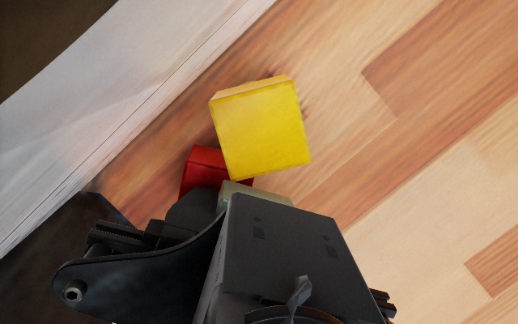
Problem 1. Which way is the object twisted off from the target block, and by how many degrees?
Clockwise, 3.8°
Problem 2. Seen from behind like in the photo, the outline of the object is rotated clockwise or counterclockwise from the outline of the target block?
clockwise
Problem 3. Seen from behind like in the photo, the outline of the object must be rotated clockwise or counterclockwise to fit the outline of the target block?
counterclockwise
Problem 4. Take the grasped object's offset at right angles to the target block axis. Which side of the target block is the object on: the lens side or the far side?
the far side
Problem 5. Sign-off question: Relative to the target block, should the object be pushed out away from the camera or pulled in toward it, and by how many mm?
In toward the camera, 4.8 mm
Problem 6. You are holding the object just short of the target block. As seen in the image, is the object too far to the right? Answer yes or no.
Yes
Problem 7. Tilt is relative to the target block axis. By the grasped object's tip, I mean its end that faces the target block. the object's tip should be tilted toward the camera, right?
yes
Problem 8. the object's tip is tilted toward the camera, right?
no
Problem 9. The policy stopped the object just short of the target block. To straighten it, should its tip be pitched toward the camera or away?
Its tip should be pitched toward the camera.
